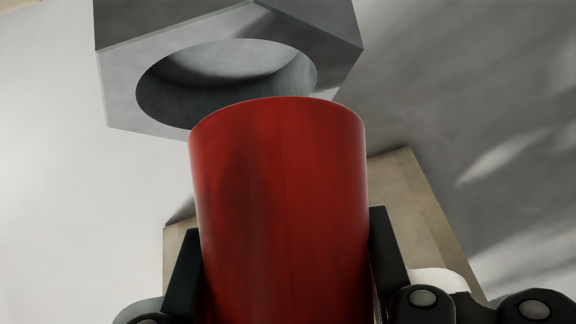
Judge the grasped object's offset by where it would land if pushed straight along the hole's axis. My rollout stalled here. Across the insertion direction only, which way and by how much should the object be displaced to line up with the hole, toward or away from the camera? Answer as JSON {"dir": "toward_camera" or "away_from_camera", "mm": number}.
{"dir": "away_from_camera", "mm": 7.8}
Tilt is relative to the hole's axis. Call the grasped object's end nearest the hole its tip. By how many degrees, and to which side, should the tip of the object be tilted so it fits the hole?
4° to the left
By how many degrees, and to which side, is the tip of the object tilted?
4° to the right
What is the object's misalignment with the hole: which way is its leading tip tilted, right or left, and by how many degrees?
Right, 4 degrees
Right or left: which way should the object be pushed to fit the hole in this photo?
It should be pushed to the left.
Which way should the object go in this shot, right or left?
It should go left.
